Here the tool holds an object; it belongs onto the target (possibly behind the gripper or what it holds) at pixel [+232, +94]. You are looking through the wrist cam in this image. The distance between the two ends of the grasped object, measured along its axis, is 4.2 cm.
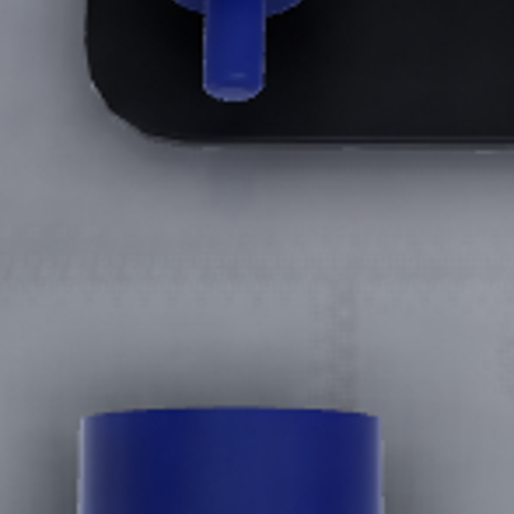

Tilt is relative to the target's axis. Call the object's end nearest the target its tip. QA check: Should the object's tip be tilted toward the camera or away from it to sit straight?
The tip should be tilted 2° away from the camera.
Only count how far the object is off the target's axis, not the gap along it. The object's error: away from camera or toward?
Toward the camera.
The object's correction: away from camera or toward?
Away from the camera.
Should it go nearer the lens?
No
